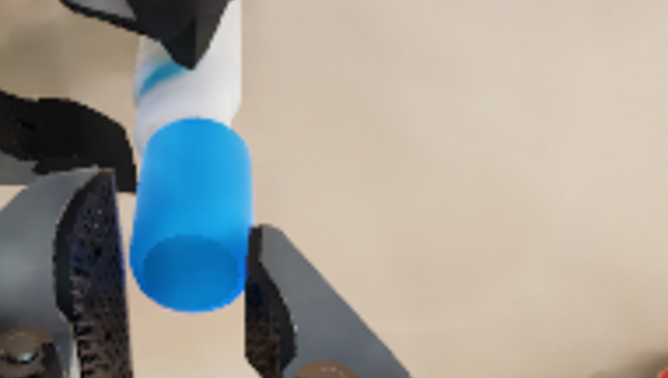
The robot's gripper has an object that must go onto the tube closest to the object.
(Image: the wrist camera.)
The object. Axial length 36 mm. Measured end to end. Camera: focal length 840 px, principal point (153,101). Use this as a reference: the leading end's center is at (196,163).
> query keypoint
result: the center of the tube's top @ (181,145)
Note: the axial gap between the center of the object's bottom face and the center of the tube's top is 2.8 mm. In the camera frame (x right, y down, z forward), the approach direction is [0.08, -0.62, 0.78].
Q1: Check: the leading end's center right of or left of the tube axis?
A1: right
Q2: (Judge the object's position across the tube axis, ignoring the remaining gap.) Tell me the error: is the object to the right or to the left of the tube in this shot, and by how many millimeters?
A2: To the right, 3.6 millimeters
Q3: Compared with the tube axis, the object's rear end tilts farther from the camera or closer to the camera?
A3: closer
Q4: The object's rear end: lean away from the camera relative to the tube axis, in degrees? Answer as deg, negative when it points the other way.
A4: -8
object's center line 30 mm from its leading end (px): (191,251)
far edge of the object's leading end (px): (193,207)
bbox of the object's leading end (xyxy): [141, 116, 251, 207]
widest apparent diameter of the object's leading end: 110 px
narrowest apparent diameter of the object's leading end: 91 px
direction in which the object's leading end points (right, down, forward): [0.07, -0.50, 0.86]
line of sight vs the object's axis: 34°
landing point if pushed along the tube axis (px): (196,155)
